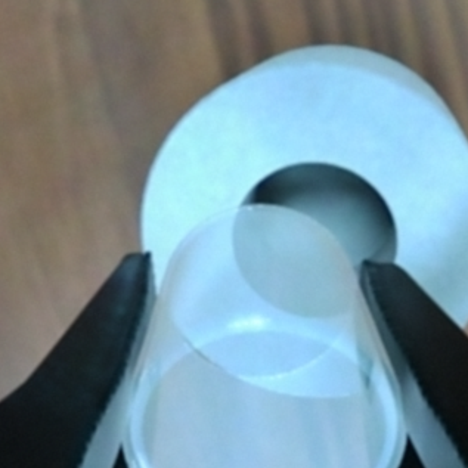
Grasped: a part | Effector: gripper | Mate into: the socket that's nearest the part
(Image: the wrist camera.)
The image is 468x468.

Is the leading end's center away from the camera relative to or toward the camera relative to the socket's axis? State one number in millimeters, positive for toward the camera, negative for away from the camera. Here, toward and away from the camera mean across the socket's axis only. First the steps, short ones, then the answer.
Leading end at (259, 296), socket at (314, 242)
Gap along the axis ≈ 25.5 mm
Pushed straight in, it lands at (281, 243)
Its miss has a component of 11.5 px away from the camera
Scale that way ≈ 5.05 px/mm
Offset = 11.5 / 5.05 = 2.3 mm
Final answer: -2.3

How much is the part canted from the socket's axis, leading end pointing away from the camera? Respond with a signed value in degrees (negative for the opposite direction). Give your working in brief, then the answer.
Leading end at (259, 296)
30 mm back along its center line: (262, 390)
If it were straight, that would be at (218, 392)
The difference has a component of 14.3 px toward the camera
At about 7.08 px/mm, that's 14.3 / 7.08 = 2.0 mm
Its rear end leans asin(2.0 / 30) = 4° that way, so its leading end points away from the camera
Final answer: 4

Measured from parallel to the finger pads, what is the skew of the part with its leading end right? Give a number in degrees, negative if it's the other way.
0

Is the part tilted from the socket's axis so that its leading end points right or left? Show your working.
Leading end at (259, 296)
30 mm back along its center line: (262, 390)
If it were straight, that would be at (218, 392)
The difference has a component of 40.9 px right
At about 8.57 px/mm, that's 40.9 / 8.57 = 4.8 mm
Its rear end leans asin(4.8 / 30) = 9° that way, so its leading end points left
Final answer: Left

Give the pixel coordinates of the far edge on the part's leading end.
(232, 377)

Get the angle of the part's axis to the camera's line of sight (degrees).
22 degrees

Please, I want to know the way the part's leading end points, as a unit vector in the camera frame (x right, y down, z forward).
[-0.01, -0.07, 1.00]

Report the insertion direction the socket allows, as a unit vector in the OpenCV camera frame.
[0.16, -0.08, 0.98]
